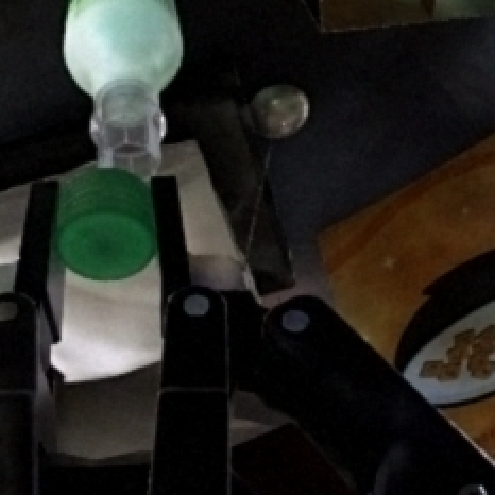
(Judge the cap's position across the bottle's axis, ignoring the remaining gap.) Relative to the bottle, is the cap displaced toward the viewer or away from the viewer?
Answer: Toward the viewer
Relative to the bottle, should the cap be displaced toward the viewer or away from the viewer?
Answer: Away from the viewer
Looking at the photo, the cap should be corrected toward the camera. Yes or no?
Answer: No
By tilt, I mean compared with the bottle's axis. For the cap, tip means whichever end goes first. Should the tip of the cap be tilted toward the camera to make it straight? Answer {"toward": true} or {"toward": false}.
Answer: {"toward": true}
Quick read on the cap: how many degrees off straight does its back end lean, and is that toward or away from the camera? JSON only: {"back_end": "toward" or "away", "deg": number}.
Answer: {"back_end": "toward", "deg": 9}
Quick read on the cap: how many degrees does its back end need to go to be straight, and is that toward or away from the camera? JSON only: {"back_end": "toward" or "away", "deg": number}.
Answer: {"back_end": "away", "deg": 9}
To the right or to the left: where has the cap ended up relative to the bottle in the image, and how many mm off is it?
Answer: To the left, 6.9 mm
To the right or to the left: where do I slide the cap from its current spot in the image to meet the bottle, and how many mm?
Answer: To the right, 6.9 mm
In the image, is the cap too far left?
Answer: Yes
